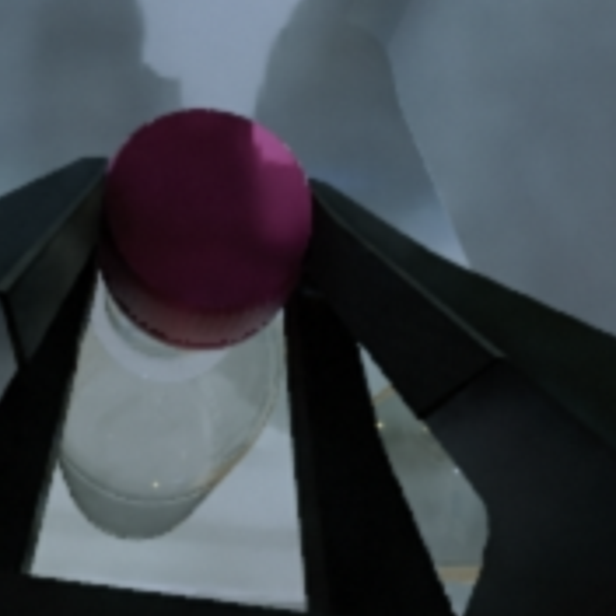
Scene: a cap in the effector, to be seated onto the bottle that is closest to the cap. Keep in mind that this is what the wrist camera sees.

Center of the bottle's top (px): x=169, y=274
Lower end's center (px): x=196, y=242
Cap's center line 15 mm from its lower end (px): x=208, y=200
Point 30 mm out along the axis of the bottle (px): x=182, y=204
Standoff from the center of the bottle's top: 28.1 mm
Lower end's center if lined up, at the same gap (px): x=181, y=210
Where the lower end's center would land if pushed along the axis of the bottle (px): x=181, y=303
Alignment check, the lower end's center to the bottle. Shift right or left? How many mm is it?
Left, 3.3 mm
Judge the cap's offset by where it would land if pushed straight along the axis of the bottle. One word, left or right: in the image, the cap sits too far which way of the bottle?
right
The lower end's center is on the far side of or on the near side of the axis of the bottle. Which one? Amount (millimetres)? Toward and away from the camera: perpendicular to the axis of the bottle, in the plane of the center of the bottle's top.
Near side, 4.6 mm
